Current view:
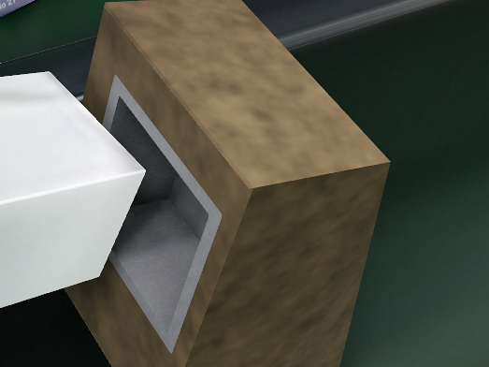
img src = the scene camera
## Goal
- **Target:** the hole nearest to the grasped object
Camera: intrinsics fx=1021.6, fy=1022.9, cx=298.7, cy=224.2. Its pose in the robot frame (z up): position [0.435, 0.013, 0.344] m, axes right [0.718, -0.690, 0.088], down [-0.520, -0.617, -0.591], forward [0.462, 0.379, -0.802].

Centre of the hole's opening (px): (143, 214)
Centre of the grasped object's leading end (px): (73, 175)
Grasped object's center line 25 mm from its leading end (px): (7, 189)
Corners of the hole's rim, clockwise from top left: (119, 95), (209, 215), (167, 333), (88, 214)
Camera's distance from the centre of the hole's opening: 31.0 cm
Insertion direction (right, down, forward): [0.78, -0.18, 0.60]
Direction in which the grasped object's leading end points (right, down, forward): [0.61, -0.20, 0.76]
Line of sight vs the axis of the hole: 61 deg
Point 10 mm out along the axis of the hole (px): (113, 220)
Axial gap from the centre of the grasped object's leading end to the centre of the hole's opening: 8 mm
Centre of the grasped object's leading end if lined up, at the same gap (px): (119, 219)
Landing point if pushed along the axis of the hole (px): (97, 171)
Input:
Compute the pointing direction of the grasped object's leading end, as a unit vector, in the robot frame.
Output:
[0.90, -0.01, -0.44]
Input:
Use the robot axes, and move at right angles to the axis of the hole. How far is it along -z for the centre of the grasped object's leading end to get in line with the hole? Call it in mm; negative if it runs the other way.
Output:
-8
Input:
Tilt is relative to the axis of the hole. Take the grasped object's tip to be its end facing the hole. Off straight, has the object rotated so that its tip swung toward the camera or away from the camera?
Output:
Away from the camera
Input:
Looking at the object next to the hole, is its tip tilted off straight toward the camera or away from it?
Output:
Its tip is tilted off away from the camera.
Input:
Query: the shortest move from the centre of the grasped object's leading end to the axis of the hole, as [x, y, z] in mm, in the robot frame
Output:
[-3.3, -27.5, 8.0]
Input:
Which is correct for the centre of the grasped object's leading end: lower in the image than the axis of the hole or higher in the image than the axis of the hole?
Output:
Higher
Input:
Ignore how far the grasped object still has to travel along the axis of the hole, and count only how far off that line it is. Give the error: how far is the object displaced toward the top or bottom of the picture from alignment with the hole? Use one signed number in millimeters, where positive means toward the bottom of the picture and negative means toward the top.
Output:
-16 mm
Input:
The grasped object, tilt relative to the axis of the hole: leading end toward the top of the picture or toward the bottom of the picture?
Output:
Up
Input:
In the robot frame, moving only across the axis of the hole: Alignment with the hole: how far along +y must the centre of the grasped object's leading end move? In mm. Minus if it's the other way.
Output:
-28
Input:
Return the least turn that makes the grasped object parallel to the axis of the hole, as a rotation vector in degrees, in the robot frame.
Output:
[-5, -7, -10]
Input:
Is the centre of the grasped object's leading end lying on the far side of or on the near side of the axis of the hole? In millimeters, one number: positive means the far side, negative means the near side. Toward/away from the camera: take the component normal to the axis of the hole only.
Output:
24
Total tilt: 13 deg
